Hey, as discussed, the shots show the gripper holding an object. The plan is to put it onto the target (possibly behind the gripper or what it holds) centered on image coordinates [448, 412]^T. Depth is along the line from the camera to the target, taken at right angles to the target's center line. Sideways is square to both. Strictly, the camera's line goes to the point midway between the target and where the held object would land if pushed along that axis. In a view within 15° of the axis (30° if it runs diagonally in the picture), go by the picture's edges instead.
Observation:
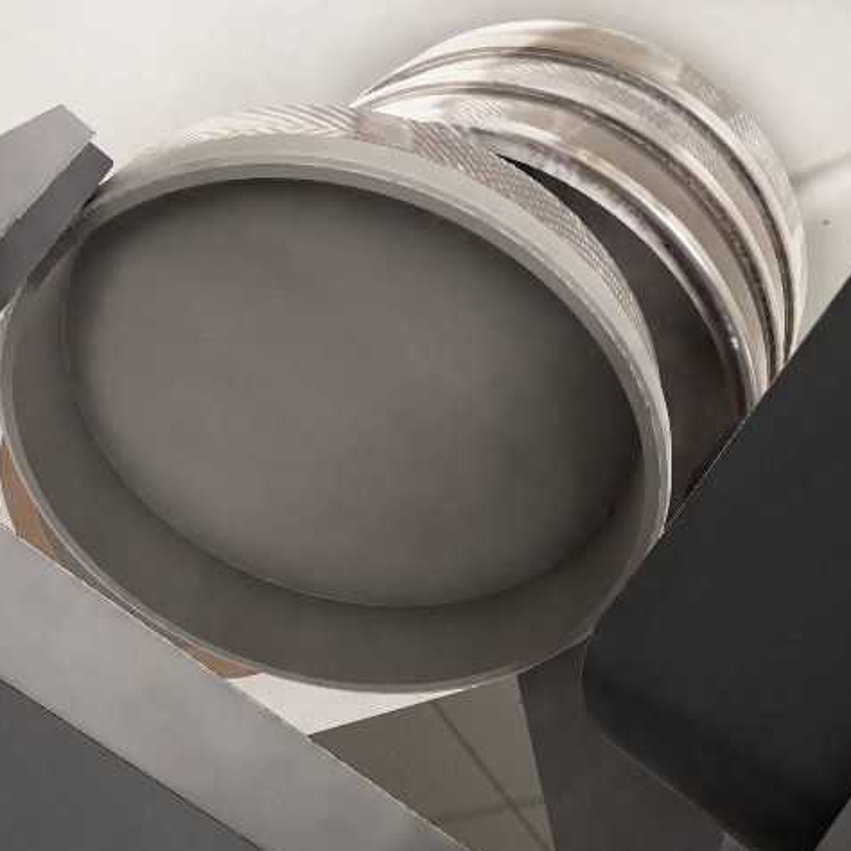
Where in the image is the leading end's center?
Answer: (345, 394)
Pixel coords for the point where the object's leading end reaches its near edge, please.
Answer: (515, 160)
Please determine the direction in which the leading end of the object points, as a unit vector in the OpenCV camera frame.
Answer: [0.21, -0.62, 0.76]
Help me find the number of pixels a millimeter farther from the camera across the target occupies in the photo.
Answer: 6.9
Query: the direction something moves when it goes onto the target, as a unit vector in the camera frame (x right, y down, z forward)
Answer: [0.42, -0.51, 0.75]
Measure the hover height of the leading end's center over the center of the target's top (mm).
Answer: 10.6
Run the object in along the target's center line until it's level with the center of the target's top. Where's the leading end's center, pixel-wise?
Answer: (384, 349)
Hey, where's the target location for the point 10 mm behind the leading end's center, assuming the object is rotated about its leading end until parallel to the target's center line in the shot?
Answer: (304, 442)
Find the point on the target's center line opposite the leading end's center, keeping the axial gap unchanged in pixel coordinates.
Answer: (413, 461)
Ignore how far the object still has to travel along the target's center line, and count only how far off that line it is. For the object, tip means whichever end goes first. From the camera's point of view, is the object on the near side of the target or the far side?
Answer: The near side.
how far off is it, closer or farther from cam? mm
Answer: closer, 1.5 mm
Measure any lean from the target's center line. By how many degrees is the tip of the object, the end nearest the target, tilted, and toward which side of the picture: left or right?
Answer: 13° to the left
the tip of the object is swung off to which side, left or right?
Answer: left
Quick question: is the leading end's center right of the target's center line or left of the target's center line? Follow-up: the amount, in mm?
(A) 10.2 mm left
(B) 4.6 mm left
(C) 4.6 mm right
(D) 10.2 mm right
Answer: A
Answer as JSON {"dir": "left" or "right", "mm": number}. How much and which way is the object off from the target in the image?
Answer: {"dir": "left", "mm": 10.2}
